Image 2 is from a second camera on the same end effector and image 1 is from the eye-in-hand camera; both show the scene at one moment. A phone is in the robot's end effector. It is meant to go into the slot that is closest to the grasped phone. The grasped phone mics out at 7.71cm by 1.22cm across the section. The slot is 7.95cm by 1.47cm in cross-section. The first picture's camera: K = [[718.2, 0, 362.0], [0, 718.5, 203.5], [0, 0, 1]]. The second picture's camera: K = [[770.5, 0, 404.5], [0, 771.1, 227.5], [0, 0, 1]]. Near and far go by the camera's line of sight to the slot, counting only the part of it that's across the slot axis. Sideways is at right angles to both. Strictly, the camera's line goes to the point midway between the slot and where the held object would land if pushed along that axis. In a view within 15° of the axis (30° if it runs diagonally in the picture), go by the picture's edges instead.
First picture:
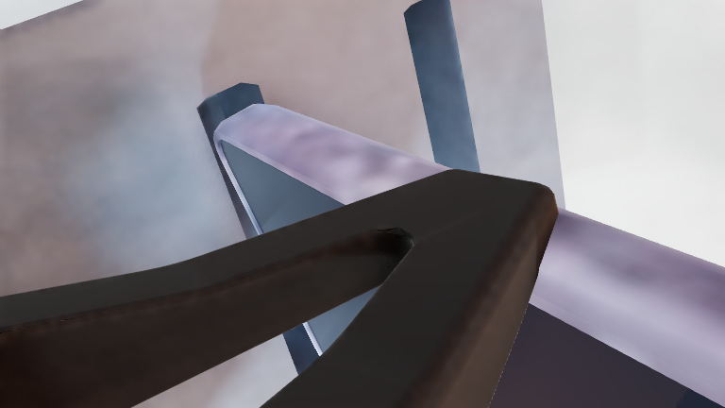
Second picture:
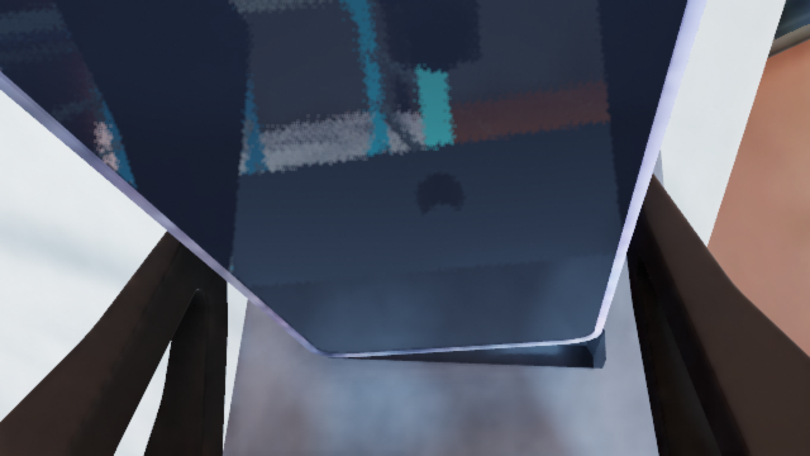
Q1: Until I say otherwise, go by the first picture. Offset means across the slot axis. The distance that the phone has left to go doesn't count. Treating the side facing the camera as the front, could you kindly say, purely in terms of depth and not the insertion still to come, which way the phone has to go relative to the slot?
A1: Toward the back
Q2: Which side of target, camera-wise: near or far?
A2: Near.
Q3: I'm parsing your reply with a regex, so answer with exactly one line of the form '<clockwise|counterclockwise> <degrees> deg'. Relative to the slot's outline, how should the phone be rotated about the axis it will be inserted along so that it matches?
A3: clockwise 5 deg
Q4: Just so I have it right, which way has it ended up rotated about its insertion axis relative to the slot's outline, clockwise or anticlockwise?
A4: Anticlockwise
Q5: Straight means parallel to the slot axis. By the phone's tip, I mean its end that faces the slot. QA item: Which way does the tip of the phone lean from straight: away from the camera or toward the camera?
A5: The tip leans 5° away from the camera.
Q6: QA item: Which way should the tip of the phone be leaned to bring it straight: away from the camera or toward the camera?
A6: The tip should be leaned 5° toward the camera.
